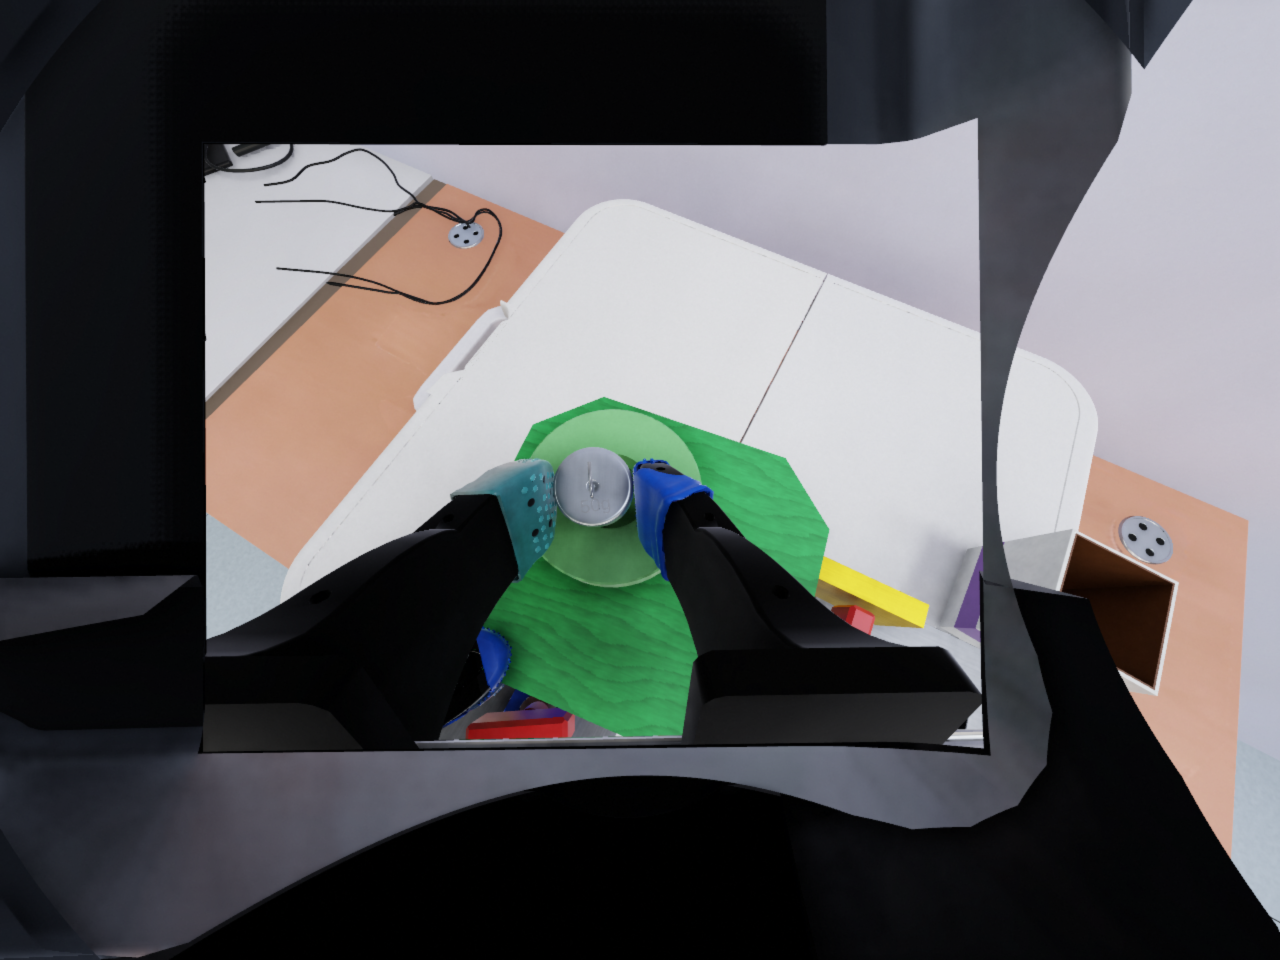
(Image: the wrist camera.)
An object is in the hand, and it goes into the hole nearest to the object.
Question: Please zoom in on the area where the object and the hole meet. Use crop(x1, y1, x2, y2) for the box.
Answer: crop(490, 420, 660, 590)
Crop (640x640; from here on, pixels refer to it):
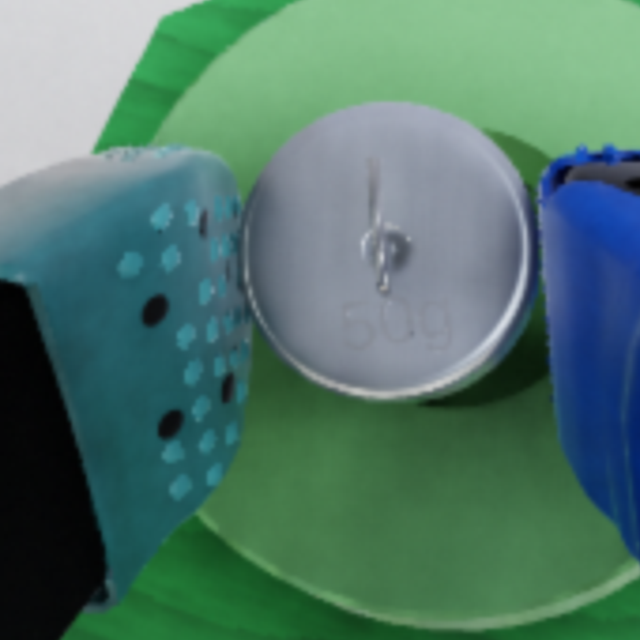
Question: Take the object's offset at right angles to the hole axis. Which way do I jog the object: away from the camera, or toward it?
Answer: away
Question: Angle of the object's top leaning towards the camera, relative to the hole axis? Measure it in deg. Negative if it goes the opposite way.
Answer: +11
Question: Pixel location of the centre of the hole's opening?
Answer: (454,262)
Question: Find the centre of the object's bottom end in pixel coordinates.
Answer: (404,266)
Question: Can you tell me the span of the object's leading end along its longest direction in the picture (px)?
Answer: 272 px
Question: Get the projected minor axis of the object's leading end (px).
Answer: 266 px
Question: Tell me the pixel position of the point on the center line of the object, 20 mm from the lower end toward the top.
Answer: (379,241)
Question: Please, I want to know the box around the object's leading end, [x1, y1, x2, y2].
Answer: [270, 133, 539, 401]
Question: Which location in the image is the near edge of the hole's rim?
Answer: (499,400)
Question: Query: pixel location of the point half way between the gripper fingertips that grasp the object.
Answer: (398,214)
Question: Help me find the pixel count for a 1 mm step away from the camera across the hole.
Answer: 9.7
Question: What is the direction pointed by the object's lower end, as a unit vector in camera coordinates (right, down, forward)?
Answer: [-0.01, 0.12, 0.99]
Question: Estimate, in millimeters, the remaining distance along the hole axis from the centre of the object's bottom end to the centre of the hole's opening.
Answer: 10 mm
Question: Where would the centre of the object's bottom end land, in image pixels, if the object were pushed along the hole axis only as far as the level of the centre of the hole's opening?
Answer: (416,297)
